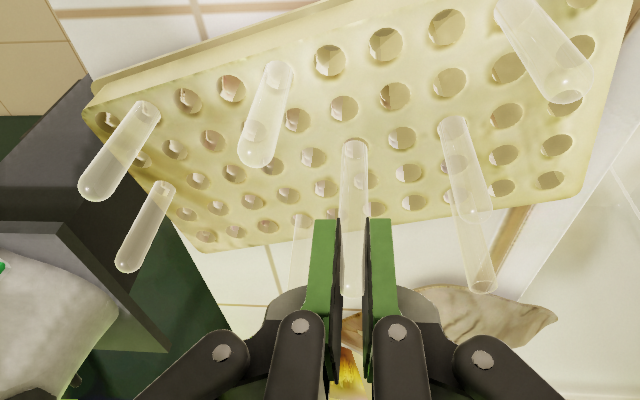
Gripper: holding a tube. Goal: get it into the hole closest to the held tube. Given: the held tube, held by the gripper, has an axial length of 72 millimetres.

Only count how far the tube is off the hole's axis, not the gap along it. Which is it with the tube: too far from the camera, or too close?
Too close to the camera, 2 mm.
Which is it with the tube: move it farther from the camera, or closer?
Move it farther from the camera, 2 mm.
